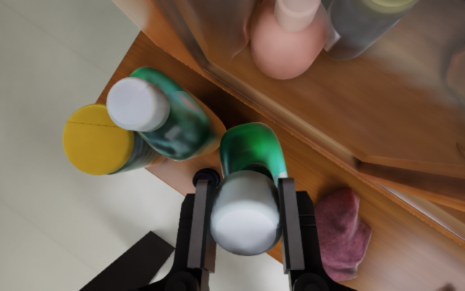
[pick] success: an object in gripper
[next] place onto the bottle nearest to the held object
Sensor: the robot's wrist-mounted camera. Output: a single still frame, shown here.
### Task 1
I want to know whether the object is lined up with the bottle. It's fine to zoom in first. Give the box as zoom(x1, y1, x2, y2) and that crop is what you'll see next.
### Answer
zoom(180, 130, 300, 250)
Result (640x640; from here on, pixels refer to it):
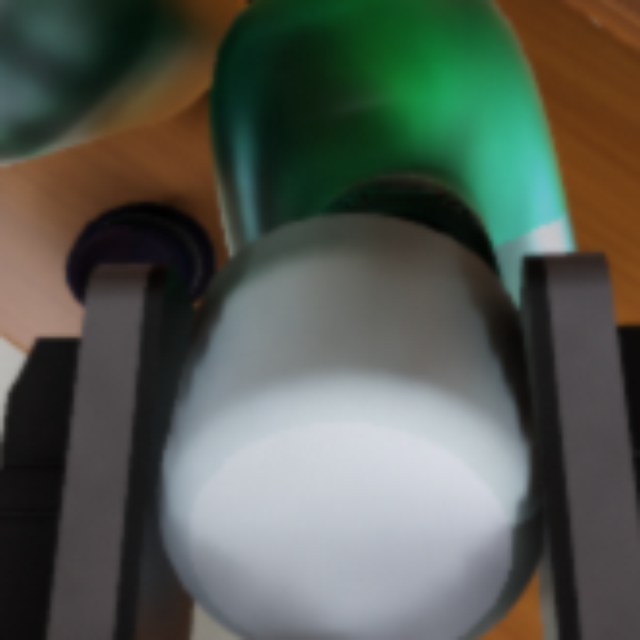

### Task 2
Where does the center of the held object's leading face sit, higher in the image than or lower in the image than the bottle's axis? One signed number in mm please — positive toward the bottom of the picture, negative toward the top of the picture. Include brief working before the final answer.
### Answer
Leading end at [357, 355], bottle at [398, 300]
Gap along the axis ≈ 17.4 mm
Pushed straight on, it lands at [362, 322]
Its miss has a component of 22.6 px toward the bottom of the picture
Scale that way ≈ 9.56 px/mm
Offset = 22.6 / 9.56 = 2.4 mm
Answer: 2.4

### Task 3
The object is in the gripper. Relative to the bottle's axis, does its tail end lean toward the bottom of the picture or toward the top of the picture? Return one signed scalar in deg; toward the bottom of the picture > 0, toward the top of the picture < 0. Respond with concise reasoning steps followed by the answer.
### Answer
Leading end at [357, 355]
20 mm back along its center line: [350, 512]
If it were straight, that would be at [349, 407]
The difference has a component of 112.1 px toward the bottom of the picture
At about 12.66 px/mm, that's 112.1 / 12.66 = 8.9 mm
Its tail end leans asin(8.9 / 20) = 26° that way, so its leading end points toward the top of the picture
Answer: 26

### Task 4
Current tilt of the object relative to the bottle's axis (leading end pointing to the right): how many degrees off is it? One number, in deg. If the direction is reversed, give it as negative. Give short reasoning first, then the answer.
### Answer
Leading end at [357, 355]
20 mm back along its center line: [350, 512]
If it were straight, that would be at [349, 407]
The difference has a component of 0.4 px to the left
At about 12.7 px/mm, that's 0.4 / 12.7 = 0.0 mm
Its tail end leans asin(0.0 / 20) = 0° that way
Answer: 0
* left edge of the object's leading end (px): [191, 352]
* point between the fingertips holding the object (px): [353, 367]
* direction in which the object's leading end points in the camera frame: [0.08, -0.45, 0.89]
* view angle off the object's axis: 38°
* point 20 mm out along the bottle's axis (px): [398, 336]
